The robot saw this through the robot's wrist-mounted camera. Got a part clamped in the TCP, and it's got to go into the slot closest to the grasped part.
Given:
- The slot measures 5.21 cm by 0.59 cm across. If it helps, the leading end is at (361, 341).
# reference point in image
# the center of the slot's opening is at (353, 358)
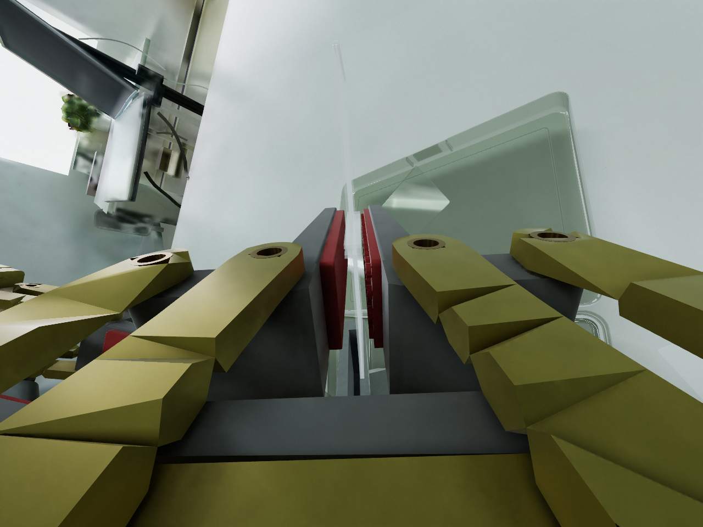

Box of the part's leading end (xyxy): [359, 312, 364, 380]
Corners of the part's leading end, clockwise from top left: (359, 313), (362, 312), (364, 380), (360, 380)
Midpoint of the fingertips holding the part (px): (354, 237)
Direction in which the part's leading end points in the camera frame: [0.08, 0.91, 0.40]
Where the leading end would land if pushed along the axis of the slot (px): (364, 373)
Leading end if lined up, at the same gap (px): (350, 327)
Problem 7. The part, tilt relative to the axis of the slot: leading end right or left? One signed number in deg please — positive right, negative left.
-1
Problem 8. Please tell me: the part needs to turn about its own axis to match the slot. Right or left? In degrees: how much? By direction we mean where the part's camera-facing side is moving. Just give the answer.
Right, 1 degree
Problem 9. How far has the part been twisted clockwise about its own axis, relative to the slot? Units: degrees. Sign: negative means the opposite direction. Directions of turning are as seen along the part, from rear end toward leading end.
1
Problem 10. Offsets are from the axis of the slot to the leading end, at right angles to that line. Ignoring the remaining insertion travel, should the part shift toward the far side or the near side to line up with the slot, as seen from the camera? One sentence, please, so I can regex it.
It should shift toward the far side.
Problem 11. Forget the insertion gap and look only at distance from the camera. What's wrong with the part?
Too close to the camera.
